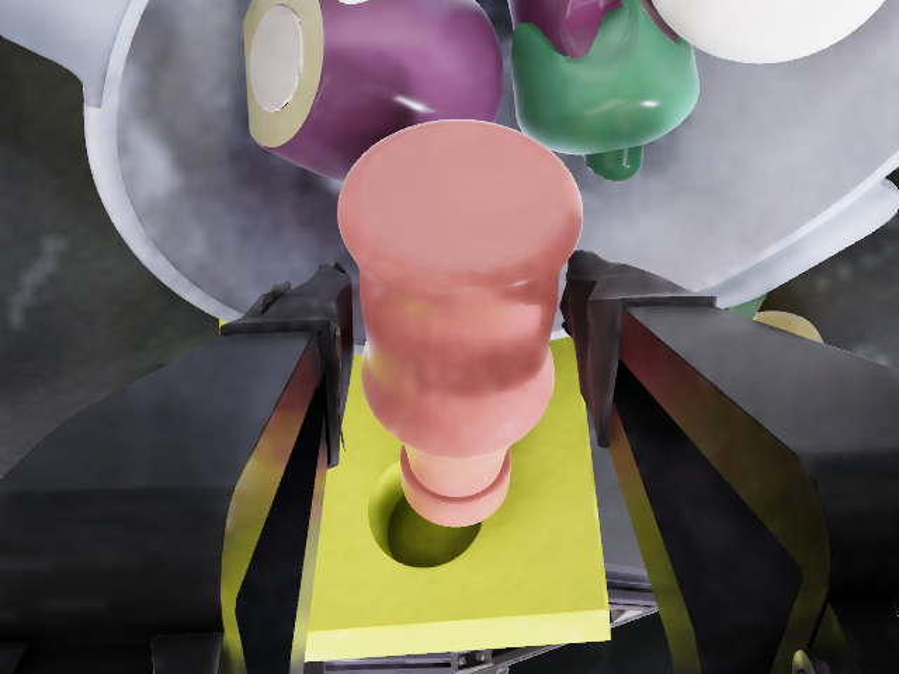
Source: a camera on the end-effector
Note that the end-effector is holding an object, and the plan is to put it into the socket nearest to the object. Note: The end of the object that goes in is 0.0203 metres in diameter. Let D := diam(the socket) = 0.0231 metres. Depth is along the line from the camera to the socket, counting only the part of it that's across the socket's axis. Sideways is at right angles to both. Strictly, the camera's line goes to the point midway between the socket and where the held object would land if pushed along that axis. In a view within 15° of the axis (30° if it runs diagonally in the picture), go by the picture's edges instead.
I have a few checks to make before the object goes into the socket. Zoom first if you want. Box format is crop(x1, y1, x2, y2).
crop(150, 150, 630, 630)
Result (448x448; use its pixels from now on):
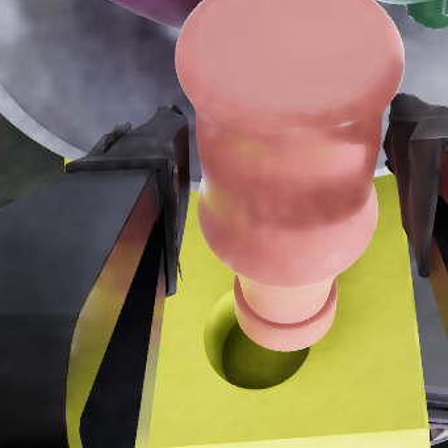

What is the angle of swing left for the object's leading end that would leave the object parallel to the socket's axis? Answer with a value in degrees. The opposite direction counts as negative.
-14

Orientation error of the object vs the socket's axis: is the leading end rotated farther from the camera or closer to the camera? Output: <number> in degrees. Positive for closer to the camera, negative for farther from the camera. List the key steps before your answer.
Leading end at [285, 308]
50 mm back along its center line: [287, 153]
If it were straight, that would be at [237, 215]
The difference has a component of 32.3 px farther from the camera
At about 5.73 px/mm, that's 32.3 / 5.73 = 5.6 mm
Its back end leans asin(5.6 / 50) = 6° that way, so its leading end points closer to the camera
Answer: 6
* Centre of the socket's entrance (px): [257, 334]
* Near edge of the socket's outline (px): [284, 381]
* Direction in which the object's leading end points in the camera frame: [0.00, 0.61, 0.79]
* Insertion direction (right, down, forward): [0.15, 0.42, 0.89]
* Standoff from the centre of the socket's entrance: 7.0 mm
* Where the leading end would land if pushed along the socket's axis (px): [290, 318]
